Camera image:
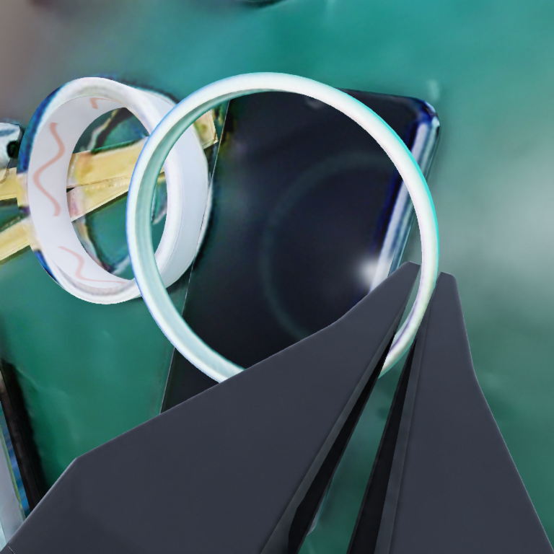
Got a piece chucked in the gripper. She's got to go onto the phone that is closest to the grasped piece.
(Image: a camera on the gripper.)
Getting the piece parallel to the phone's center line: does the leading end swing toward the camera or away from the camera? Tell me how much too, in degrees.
toward, 1°

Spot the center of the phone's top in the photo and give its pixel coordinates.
(268,310)

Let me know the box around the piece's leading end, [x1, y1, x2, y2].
[143, 76, 438, 390]

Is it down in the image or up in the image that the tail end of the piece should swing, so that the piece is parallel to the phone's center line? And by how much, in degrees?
up, 14°

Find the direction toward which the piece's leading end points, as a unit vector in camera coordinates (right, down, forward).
[0.38, -0.29, 0.88]

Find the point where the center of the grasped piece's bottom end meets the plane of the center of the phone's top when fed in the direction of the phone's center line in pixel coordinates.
(317,250)

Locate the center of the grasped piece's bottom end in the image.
(270,250)

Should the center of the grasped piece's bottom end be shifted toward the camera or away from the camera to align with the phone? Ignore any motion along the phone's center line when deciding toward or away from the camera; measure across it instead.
away

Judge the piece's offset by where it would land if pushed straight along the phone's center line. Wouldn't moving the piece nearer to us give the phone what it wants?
No

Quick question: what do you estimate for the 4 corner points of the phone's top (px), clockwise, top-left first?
(232,73), (446,100), (304,551), (150,449)
